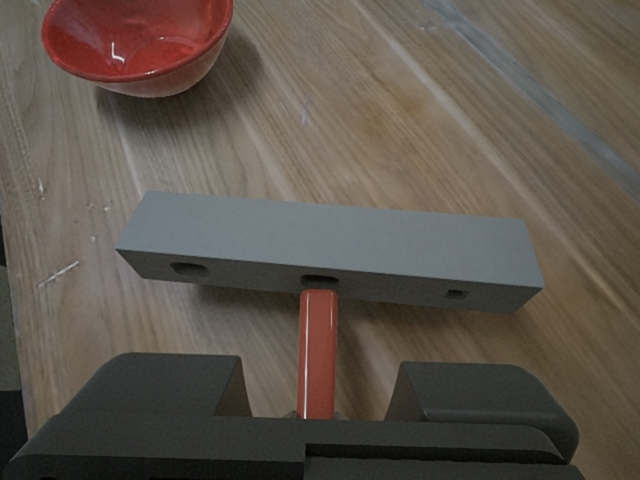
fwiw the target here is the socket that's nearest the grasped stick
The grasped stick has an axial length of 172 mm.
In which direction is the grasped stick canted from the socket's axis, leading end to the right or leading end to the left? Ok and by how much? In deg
5° left
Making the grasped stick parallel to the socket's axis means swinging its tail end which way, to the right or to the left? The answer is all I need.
left
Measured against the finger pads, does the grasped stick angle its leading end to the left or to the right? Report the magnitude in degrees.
0°
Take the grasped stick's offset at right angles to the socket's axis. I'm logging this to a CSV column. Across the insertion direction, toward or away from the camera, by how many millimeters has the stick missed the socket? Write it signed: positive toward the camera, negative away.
-4.1
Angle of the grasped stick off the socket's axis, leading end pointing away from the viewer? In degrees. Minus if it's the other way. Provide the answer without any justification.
0
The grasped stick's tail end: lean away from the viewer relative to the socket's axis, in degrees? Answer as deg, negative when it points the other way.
0
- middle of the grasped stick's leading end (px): (319, 291)
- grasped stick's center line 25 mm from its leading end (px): (317, 337)
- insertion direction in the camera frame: [0.11, -0.81, 0.58]
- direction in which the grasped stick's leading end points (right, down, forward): [0.03, -0.82, 0.58]
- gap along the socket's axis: 3.8 mm
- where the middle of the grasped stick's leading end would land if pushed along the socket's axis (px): (320, 285)
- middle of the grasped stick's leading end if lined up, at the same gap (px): (318, 288)
